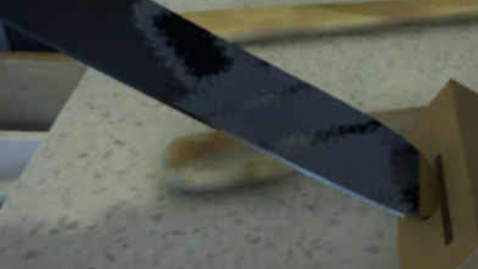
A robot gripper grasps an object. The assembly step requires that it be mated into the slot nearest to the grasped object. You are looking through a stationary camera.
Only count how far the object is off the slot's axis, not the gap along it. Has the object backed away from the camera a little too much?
Yes
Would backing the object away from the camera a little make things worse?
Yes
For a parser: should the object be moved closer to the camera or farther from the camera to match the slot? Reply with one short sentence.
It should be moved closer to the camera.
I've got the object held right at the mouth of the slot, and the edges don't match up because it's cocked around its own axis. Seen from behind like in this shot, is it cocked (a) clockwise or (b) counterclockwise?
a
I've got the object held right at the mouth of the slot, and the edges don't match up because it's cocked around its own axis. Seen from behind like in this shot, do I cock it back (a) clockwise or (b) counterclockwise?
b
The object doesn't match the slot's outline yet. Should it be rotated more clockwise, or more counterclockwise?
It should be rotated more counterclockwise.
